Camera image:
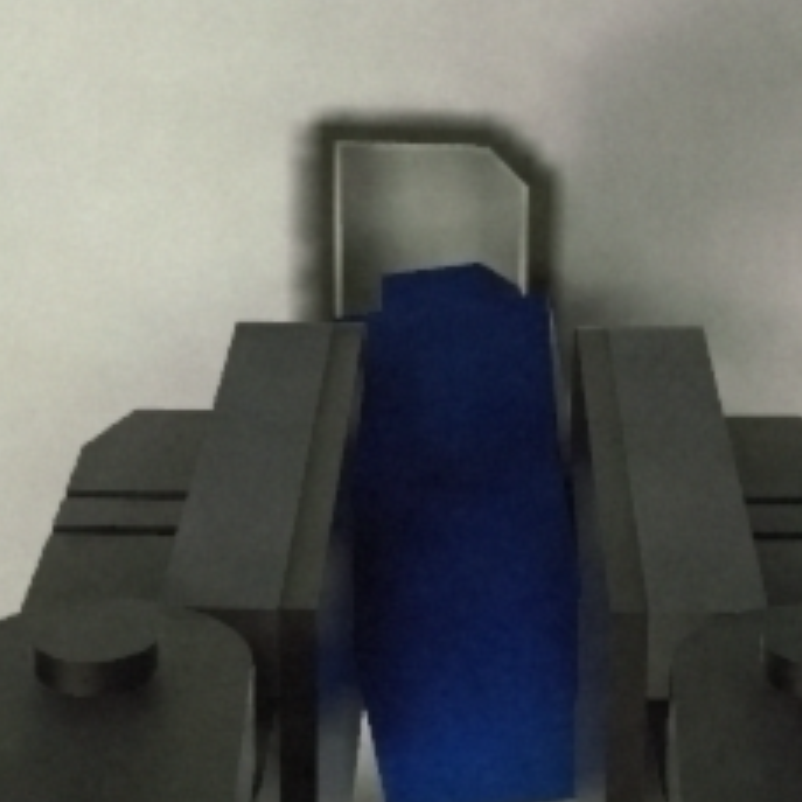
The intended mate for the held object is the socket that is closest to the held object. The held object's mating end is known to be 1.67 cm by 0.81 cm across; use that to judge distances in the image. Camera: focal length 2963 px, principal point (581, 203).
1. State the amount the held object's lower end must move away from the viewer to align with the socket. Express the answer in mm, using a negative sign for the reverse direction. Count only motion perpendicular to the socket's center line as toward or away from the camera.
-3.9

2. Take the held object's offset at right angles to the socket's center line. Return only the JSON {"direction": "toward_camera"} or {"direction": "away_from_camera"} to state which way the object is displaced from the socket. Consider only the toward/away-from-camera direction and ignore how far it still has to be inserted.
{"direction": "away_from_camera"}

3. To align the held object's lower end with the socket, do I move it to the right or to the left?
Left

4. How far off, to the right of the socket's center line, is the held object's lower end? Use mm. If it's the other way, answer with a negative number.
+2.5

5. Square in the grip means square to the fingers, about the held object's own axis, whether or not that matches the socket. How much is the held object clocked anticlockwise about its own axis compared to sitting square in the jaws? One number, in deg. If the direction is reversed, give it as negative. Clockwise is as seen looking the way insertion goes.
+9

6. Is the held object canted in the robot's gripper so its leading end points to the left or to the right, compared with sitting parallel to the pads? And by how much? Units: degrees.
1° left

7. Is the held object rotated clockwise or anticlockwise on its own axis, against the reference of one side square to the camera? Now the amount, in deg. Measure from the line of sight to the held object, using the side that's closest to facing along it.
8° anticlockwise

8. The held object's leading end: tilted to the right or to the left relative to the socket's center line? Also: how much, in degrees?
1° left

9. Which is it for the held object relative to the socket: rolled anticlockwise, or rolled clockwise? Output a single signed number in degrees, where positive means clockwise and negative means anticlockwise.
-10

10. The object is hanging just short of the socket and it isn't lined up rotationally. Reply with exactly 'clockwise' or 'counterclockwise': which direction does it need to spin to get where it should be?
clockwise

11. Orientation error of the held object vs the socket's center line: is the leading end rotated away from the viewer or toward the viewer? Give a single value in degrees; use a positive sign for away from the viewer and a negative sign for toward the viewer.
-9

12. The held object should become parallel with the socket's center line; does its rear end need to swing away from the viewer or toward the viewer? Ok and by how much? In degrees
9° toward

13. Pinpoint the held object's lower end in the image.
(469, 388)

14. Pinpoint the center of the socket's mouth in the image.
(430, 305)

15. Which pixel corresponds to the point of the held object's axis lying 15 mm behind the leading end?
(471, 531)

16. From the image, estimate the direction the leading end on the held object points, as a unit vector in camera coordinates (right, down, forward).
[-0.04, -0.46, 0.89]

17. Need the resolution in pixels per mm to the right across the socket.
17.0

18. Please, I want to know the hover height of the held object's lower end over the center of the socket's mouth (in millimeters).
3.3

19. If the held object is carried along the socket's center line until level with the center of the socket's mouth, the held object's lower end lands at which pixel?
(470, 367)

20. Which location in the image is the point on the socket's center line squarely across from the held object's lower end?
(429, 325)

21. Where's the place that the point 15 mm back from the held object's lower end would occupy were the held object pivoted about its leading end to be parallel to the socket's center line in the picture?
(468, 494)
